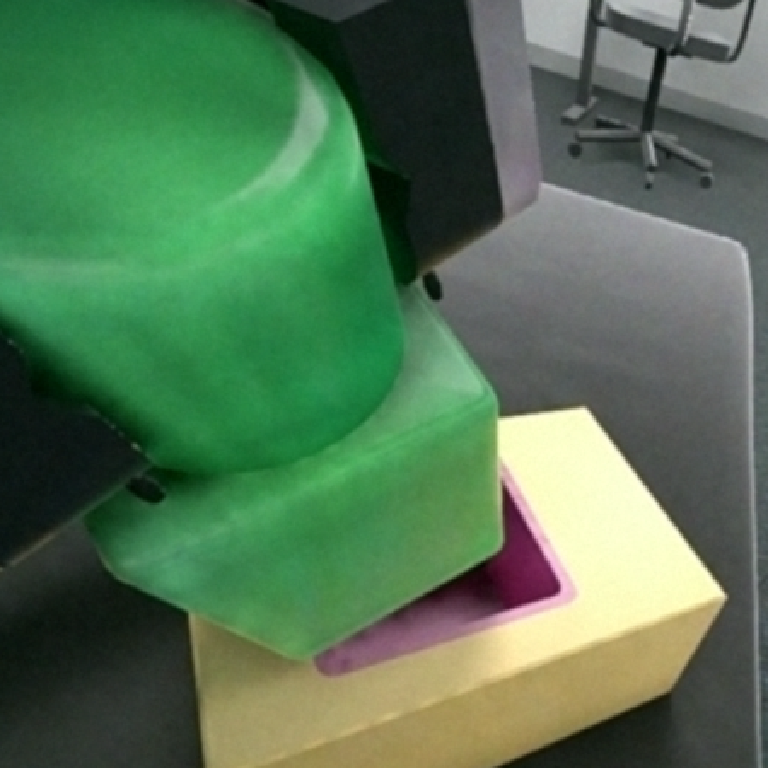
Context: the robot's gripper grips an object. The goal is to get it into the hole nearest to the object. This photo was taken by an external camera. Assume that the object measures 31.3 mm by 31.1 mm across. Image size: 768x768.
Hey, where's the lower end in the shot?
[355, 515]
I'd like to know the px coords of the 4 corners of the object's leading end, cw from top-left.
[192, 479], [401, 390], [508, 548], [297, 668]
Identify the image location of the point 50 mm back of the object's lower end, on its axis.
[138, 175]
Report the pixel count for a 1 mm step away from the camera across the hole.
4.6
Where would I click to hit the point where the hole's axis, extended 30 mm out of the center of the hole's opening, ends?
[416, 379]
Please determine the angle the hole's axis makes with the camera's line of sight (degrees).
41.4 degrees
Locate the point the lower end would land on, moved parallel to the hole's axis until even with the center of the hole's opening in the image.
[362, 555]
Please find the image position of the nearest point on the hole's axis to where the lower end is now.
[423, 501]
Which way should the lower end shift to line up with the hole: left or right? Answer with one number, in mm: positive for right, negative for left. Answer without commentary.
9.5
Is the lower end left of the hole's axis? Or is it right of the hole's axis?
left
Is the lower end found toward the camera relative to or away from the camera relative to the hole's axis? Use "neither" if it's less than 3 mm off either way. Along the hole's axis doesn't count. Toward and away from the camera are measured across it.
neither
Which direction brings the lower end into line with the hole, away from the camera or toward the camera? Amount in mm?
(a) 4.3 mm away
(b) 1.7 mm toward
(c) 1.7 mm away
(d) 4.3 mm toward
c
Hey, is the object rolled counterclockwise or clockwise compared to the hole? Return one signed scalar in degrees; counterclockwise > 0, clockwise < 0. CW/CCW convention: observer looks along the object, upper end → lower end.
11.0
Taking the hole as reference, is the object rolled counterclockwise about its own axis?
yes
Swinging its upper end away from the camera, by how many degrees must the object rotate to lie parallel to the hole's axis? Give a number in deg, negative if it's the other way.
19.3
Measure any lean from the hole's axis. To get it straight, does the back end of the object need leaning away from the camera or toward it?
Away from the camera
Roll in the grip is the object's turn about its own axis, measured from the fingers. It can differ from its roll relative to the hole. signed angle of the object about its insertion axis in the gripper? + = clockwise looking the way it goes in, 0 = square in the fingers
+16.1°
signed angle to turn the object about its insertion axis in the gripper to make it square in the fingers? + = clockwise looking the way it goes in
-16.1°
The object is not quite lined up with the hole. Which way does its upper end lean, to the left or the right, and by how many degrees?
To the left, 7.9°
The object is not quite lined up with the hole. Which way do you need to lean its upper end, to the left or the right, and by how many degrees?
To the right, 7.9°
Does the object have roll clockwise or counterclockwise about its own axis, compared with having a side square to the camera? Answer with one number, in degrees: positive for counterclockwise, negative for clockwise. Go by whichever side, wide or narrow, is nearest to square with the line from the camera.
-0.7
